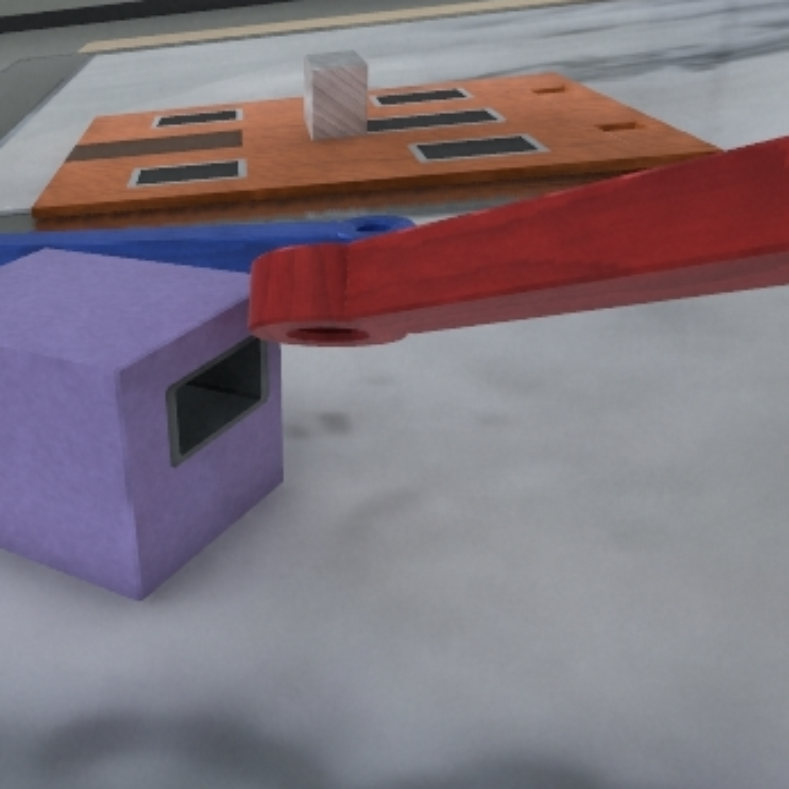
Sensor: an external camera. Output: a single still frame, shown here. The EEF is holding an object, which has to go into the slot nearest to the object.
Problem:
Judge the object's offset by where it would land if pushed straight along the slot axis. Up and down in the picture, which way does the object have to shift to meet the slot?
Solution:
Down
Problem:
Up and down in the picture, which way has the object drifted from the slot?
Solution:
Up
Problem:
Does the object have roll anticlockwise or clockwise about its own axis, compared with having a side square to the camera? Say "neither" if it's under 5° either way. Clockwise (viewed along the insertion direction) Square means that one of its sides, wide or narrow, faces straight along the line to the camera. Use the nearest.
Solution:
clockwise
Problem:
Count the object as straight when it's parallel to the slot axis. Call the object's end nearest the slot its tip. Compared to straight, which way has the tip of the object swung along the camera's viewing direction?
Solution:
Away from the camera
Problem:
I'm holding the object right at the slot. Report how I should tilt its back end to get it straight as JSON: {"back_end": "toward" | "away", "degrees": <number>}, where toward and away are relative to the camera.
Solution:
{"back_end": "away", "degrees": 19}
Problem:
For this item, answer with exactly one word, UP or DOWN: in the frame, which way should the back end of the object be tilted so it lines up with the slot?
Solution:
DOWN
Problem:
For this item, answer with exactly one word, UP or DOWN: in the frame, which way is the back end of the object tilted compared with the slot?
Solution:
UP
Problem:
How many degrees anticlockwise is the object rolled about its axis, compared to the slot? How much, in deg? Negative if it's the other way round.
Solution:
-27
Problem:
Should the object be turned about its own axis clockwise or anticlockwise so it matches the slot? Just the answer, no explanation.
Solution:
anticlockwise
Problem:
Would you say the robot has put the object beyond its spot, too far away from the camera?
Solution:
Yes
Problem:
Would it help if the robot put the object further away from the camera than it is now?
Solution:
No
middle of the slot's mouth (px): [221, 394]
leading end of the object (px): [274, 309]
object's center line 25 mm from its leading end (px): [412, 283]
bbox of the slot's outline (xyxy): [175, 336, 261, 457]
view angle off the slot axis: 59°
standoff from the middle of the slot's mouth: 4 mm
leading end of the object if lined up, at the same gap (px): [244, 399]
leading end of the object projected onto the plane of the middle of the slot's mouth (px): [250, 305]
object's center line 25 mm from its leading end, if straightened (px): [438, 333]
